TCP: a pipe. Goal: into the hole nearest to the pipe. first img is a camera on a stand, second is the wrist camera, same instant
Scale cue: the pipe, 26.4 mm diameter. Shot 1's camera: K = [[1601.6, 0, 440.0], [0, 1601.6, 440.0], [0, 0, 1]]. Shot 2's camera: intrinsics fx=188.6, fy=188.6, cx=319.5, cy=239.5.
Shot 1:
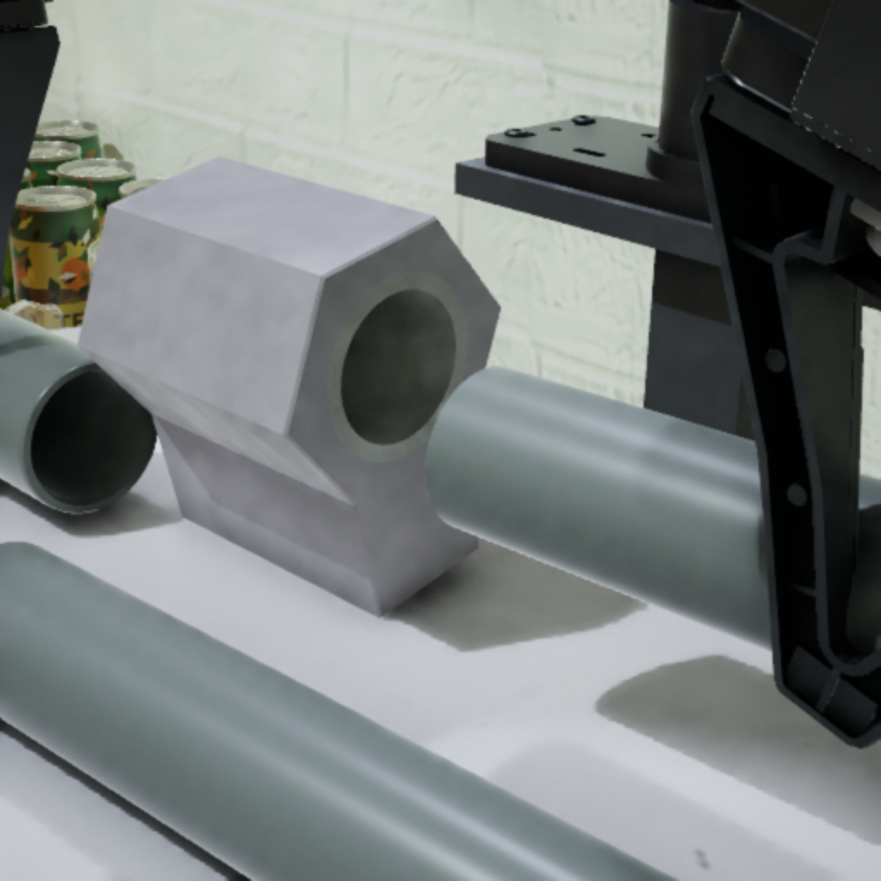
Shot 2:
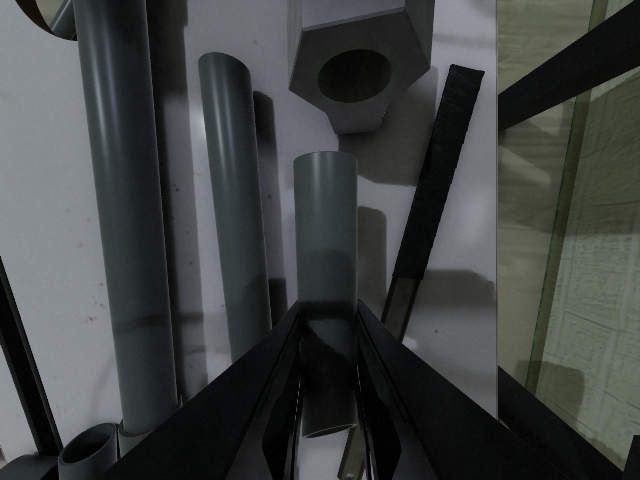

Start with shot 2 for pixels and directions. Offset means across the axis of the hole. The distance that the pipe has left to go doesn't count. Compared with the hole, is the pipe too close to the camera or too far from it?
Too far
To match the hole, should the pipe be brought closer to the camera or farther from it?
Closer
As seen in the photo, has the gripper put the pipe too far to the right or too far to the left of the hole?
It has put it too far to the left.
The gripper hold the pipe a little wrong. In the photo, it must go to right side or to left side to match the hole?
Right side
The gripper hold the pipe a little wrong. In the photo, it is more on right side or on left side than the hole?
Left side
